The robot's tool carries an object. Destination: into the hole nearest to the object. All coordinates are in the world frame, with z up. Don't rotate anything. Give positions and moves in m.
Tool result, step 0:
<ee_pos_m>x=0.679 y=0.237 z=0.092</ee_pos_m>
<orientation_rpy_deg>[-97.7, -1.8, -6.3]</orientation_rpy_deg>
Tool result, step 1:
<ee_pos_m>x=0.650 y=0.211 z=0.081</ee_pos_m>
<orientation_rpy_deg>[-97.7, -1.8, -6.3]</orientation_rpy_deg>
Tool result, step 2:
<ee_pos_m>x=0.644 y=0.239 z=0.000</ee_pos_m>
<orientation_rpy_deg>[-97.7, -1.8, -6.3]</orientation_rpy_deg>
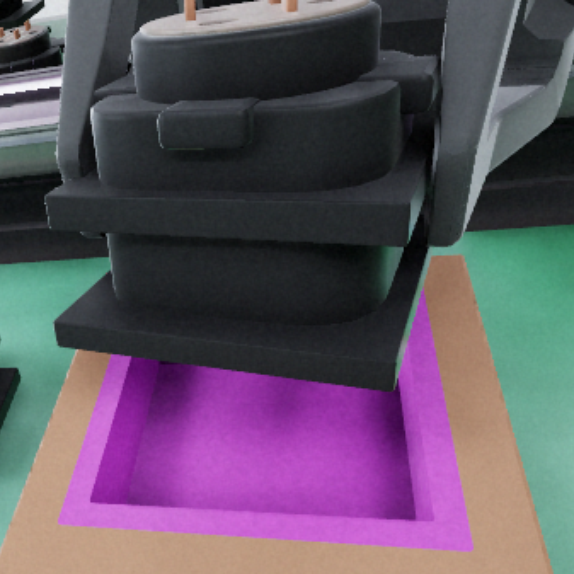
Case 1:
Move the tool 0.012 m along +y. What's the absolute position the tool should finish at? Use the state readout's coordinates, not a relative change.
x=0.644 y=0.251 z=0.000

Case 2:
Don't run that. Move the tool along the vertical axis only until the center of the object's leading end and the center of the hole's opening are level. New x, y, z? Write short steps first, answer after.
Now at x=0.644 y=0.239 z=0.000
Move by x=0.000 y=0.000 z=-0.017
x: 0.644 + 0.000 = 0.644
y: 0.239 + 0.000 = 0.239
z: 0.000 - 0.017 = -0.017
Answer: x=0.644 y=0.239 z=-0.017

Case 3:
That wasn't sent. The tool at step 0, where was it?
x=0.679 y=0.237 z=0.092

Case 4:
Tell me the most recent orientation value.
[-97.7, -1.8, -6.3]
